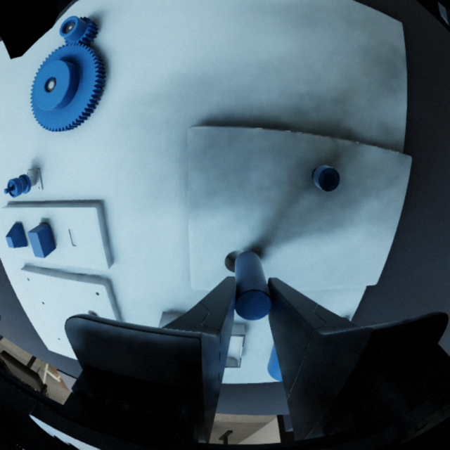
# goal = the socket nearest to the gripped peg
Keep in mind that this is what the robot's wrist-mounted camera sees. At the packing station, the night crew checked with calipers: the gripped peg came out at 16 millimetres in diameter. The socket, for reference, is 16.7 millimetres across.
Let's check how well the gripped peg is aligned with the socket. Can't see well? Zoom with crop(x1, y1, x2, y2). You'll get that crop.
crop(170, 210, 310, 350)
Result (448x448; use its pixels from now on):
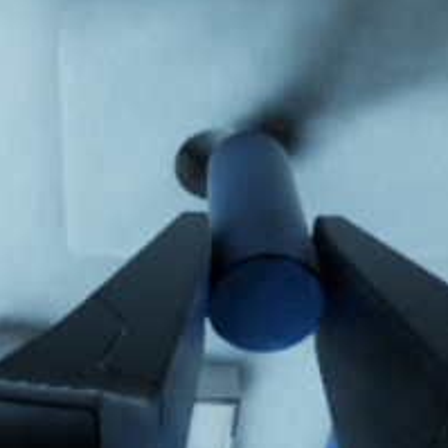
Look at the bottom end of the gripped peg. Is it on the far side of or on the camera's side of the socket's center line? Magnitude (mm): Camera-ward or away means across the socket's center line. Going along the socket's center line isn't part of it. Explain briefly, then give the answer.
Leading end at (248, 168), socket at (217, 166)
Gap along the axis ≈ 3.5 mm
Pushed straight in, it lands at (247, 159)
Its miss has a component of 2.6 px towards the camera
Scale that way ≈ 4.24 px/mm
Offset = 2.6 / 4.24 = 0.6 mm
So: camera's side, 0.6 mm
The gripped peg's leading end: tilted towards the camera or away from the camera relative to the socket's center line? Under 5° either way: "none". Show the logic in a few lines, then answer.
If it were straight, the gripped peg would be seen about 33° from end-on
It's seen about 22° from end-on
Its tail end leans 33 - 22 = 11° towards the camera, so its leading end points away from the camera
So: away
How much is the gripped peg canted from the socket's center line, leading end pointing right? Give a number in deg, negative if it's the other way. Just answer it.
1
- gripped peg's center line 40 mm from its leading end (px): (262, 273)
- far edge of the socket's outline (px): (222, 200)
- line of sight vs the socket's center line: 32°
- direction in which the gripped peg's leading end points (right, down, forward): [0.04, -0.22, 0.98]
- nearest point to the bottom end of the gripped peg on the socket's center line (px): (218, 175)
